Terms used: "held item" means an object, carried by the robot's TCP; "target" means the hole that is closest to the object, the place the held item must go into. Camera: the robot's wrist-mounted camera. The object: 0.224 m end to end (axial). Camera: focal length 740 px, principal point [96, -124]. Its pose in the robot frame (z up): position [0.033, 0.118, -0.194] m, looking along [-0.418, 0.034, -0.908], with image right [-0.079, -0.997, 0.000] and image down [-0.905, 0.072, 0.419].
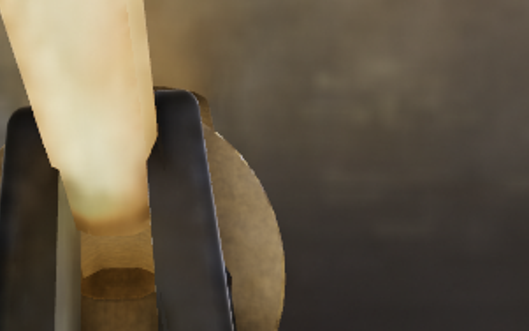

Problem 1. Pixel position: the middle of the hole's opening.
[114, 247]
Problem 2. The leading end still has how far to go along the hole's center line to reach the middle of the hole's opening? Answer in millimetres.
8 mm
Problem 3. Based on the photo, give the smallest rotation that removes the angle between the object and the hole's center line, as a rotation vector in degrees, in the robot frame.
[0, -1, -1]
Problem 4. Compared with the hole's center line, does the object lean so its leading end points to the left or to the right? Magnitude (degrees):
1° right
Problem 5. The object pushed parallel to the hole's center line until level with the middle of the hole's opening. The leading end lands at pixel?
[117, 219]
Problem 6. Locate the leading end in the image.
[113, 195]
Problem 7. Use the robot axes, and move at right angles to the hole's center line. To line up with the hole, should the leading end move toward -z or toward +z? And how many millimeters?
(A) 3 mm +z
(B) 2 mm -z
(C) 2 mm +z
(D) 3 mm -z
A
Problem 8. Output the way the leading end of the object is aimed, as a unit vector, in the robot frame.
[-0.95, -0.01, -0.31]
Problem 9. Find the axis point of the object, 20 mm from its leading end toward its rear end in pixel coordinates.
[100, 116]
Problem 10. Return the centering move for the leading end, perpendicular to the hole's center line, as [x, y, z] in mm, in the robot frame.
[-1.2, 0.5, 3.3]
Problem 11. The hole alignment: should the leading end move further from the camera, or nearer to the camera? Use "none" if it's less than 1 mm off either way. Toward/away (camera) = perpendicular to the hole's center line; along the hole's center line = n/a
Nearer
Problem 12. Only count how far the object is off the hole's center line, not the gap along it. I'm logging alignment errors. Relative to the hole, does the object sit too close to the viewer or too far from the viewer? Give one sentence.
It sits too far from the viewer.
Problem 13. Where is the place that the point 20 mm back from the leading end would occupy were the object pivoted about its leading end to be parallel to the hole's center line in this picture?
[102, 119]
